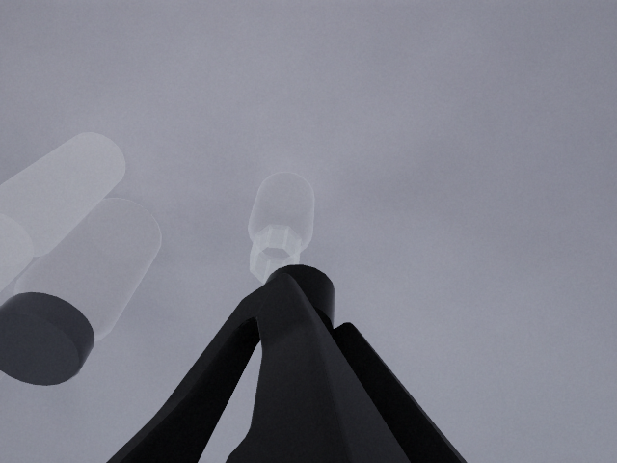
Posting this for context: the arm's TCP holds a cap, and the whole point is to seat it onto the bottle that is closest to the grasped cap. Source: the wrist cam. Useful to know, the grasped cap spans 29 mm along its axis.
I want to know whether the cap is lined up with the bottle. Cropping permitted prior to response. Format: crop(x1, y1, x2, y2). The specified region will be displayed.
crop(180, 190, 360, 370)
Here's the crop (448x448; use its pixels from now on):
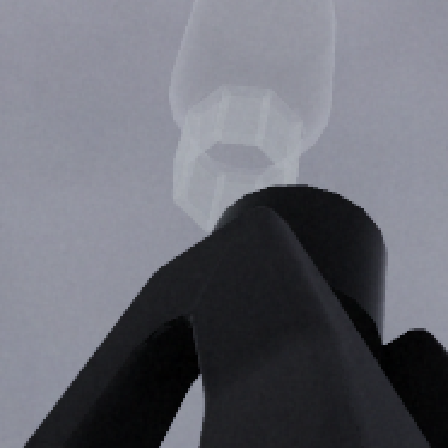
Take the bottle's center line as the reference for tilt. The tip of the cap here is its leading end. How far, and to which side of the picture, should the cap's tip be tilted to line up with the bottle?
2.4° to the left
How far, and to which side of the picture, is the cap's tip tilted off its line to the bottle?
2.4° to the right
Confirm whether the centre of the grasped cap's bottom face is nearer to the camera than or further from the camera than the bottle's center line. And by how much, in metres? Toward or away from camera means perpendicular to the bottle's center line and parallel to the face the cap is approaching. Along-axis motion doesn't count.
further, 0.0028 m
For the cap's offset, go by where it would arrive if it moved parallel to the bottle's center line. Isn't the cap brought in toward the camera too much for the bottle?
No
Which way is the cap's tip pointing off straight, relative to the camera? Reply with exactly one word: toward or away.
toward
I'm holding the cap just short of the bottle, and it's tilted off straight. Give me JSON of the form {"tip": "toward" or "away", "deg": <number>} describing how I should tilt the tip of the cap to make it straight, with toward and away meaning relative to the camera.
{"tip": "away", "deg": 5.3}
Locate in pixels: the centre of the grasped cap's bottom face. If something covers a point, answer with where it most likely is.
(298, 252)
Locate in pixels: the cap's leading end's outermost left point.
(210, 239)
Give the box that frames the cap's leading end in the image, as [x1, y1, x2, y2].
[211, 183, 387, 315]
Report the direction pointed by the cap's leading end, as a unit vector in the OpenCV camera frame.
[0.09, -0.56, 0.82]
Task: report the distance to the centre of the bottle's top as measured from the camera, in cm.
12.5 cm
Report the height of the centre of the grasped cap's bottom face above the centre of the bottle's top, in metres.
0.0068 m
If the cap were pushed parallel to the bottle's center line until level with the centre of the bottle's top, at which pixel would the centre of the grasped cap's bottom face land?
(301, 215)
